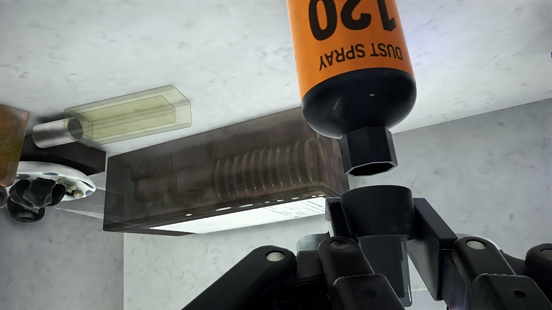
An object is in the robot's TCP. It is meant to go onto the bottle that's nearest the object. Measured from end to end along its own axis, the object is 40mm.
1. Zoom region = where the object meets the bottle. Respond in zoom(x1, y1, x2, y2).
zoom(310, 120, 480, 290)
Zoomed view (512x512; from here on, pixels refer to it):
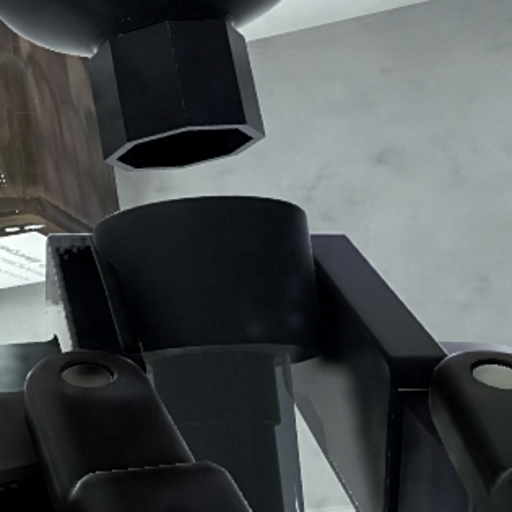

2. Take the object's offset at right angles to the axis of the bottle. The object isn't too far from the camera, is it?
No, it isn't.

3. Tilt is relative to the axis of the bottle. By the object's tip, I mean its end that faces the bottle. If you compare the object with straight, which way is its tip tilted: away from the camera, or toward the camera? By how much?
Away from the camera, 2.4 degrees
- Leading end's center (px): [197, 221]
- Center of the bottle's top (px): [183, 149]
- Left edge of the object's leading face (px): [92, 230]
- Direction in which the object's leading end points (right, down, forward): [-0.02, -0.94, 0.34]
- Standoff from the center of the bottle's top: 0.011 m
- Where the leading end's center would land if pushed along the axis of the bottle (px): [182, 140]
